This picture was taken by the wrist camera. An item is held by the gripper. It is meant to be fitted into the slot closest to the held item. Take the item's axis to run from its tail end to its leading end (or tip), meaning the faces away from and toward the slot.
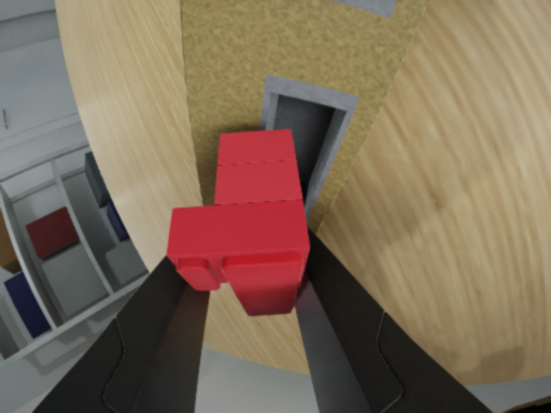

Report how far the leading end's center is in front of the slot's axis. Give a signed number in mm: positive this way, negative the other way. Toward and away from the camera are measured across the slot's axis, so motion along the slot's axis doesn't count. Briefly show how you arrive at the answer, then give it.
Leading end at (260, 193), slot at (290, 170)
Gap along the axis ≈ 7.4 mm
Pushed straight in, it lands at (266, 175)
Its miss has a component of 10.3 px away from the viewer
Scale that way ≈ 2.17 px/mm
Offset = 10.3 / 2.17 = 4.7 mm
=> -4.7
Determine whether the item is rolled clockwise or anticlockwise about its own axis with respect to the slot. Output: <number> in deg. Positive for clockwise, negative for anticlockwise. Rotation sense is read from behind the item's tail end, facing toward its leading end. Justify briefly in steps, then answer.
Across its leading end, its midline runs from (233, 195) to (288, 192)
Matched to the slot, that would run from (233, 193) to (287, 194)
So it's rolled about 8° anticlockwise
=> -8
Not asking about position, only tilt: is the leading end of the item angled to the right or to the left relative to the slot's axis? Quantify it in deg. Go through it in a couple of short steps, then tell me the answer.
Leading end at (260, 193)
30 mm back along its center line: (266, 296)
If it were straight, that would be at (232, 292)
The difference has a component of 33.9 px to the right
At about 4.2 px/mm, that's 33.9 / 4.2 = 8.1 mm
Its tail end leans asin(8.1 / 30) = 16° that way, so its leading end points to the left
=> left, 16°
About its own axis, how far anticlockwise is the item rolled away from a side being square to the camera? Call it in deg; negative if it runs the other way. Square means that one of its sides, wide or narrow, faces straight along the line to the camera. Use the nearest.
1
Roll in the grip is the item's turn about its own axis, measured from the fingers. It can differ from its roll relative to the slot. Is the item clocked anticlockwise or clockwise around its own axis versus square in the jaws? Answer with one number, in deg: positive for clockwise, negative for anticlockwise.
-4
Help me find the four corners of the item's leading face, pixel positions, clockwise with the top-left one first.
(220, 133), (291, 128), (286, 230), (242, 233)
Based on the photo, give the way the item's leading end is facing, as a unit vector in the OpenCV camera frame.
[-0.07, -0.83, 0.55]
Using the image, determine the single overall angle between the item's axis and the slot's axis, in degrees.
16°
